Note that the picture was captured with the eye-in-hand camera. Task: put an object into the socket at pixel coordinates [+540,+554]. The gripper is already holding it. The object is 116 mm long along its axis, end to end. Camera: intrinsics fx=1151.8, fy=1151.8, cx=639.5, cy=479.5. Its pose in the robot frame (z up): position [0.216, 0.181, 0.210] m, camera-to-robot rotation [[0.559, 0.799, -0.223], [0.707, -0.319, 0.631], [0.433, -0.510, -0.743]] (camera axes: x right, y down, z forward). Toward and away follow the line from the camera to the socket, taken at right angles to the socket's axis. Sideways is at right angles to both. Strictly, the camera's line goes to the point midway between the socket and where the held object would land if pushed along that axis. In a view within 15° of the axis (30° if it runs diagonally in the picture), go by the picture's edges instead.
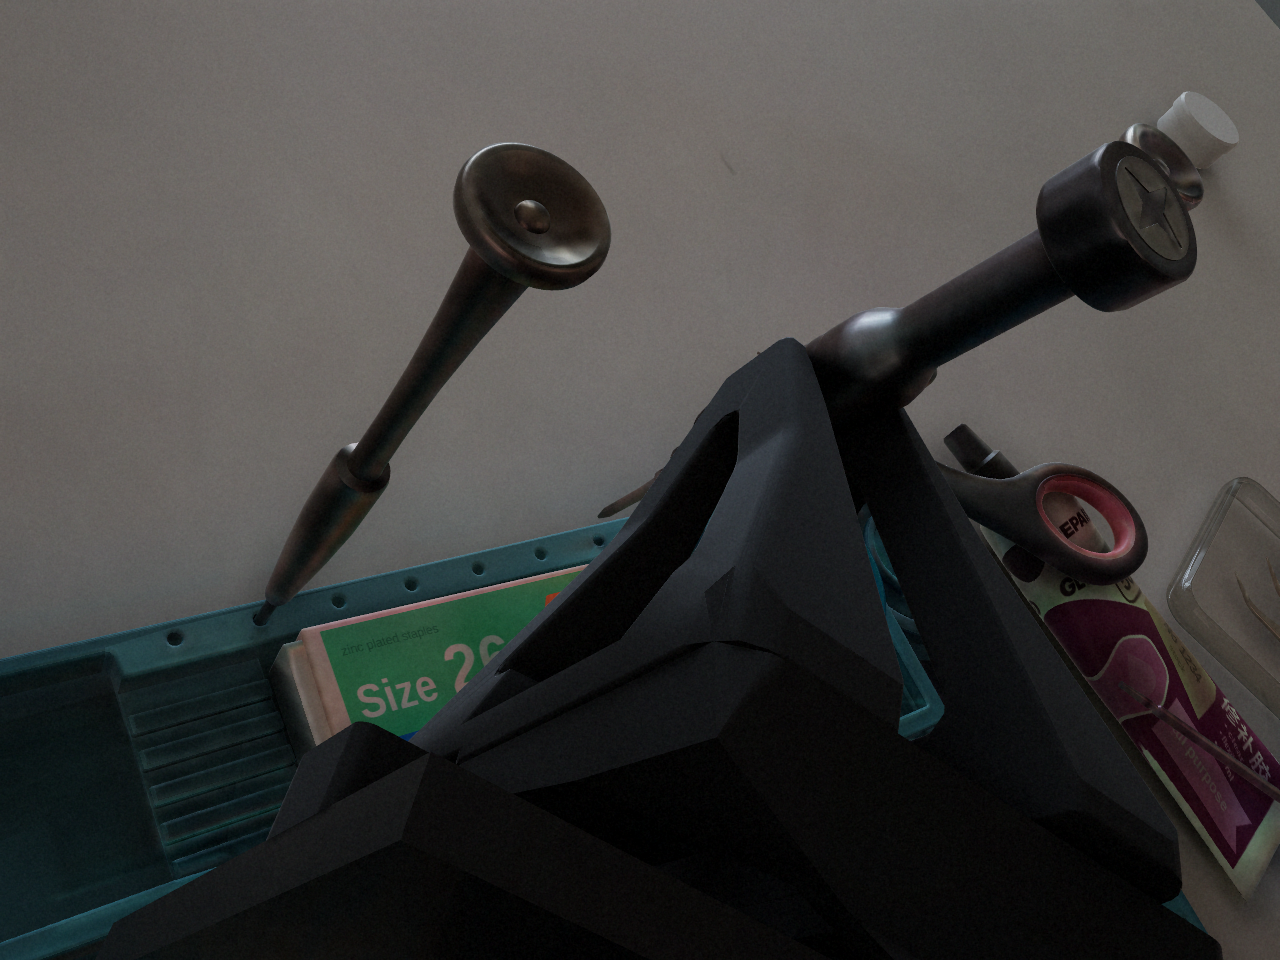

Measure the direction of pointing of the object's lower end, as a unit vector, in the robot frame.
[-0.23, -0.02, -0.97]

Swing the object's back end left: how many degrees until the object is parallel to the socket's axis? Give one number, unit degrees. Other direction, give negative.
13

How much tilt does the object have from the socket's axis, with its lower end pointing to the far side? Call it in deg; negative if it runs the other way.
4

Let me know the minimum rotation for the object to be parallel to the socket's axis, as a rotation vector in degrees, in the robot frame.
[1, -13, 0]

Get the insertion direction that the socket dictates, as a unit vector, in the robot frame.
[0.00, 0.00, -1.00]

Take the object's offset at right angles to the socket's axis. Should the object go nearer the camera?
No
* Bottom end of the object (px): x=598, y=516
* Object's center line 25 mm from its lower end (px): x=676, y=473
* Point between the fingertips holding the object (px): x=812, y=386
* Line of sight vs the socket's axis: 36°
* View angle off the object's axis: 38°
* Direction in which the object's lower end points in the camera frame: [-0.56, 0.32, 0.76]
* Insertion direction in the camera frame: [-0.43, 0.51, 0.74]
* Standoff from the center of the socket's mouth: 30.8 mm
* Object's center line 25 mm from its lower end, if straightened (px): x=657, y=446
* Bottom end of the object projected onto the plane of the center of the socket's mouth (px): x=538, y=588
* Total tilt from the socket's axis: 13°
